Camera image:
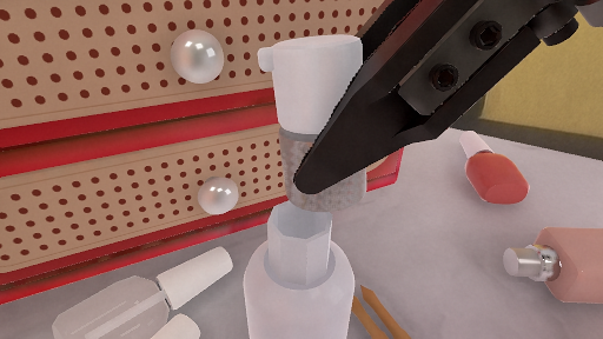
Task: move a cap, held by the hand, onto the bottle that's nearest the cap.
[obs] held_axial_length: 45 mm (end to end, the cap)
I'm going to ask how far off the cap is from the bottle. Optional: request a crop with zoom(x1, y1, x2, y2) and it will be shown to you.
zoom(180, 0, 460, 280)
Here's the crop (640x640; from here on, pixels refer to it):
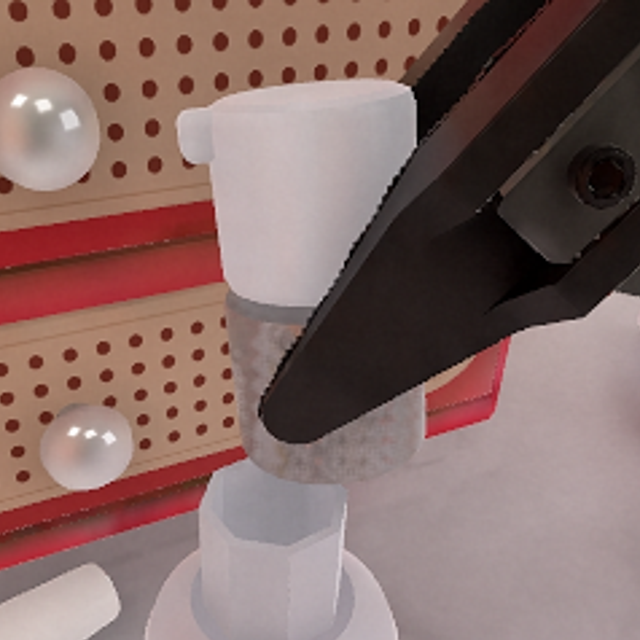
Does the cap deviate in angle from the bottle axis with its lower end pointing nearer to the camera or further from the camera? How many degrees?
8 degrees nearer
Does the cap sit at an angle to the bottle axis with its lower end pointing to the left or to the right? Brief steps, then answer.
Lower end at (333, 438)
30 mm back along its center line: (317, 222)
If it were straight, that would be at (347, 233)
The difference has a component of 30.6 px to the left
At about 8.46 px/mm, that's 30.6 / 8.46 = 3.6 mm
Its rear end leans asin(3.6 / 30) = 7° that way, so its lower end points to the right
So: right
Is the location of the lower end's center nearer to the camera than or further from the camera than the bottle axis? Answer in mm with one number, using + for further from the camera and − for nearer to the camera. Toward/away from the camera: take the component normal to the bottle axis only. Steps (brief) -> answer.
Lower end at (333, 438), bottle at (274, 499)
Gap along the axis ≈ 5.2 mm
Pushed straight on, it lands at (331, 467)
Its miss has a component of 35.3 px further from the camera
Scale that way ≈ 4.81 px/mm
Offset = 35.3 / 4.81 = 7.3 mm
So: 7.3
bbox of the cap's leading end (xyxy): [243, 396, 425, 488]
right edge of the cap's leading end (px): (425, 433)
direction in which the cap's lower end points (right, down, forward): [0.10, 0.89, 0.44]
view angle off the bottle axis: 48 degrees
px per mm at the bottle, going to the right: 7.5
